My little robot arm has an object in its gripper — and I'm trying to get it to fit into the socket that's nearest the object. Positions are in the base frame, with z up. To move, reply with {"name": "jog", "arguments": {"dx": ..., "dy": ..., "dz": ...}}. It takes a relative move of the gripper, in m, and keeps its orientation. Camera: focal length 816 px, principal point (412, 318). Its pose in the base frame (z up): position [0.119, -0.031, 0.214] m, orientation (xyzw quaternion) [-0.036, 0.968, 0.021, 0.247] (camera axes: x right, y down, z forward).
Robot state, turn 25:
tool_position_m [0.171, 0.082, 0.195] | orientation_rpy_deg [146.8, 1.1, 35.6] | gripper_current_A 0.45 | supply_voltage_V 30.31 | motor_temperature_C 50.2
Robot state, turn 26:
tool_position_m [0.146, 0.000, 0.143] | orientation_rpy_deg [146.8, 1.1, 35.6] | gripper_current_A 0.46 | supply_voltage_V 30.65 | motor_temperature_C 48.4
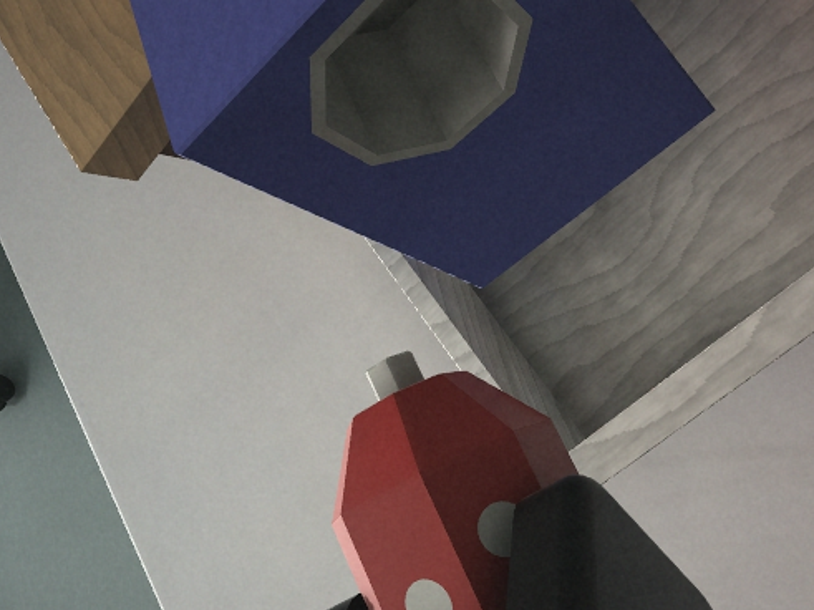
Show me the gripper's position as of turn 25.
[0.171, 0.082, 0.195]
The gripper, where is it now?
[0.146, 0.000, 0.143]
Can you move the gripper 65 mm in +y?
{"name": "jog", "arguments": {"dx": 0.000, "dy": 0.065, "dz": 0.000}}
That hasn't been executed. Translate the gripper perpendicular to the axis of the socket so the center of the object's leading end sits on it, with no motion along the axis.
{"name": "jog", "arguments": {"dx": -0.013, "dy": -0.009, "dz": -0.004}}
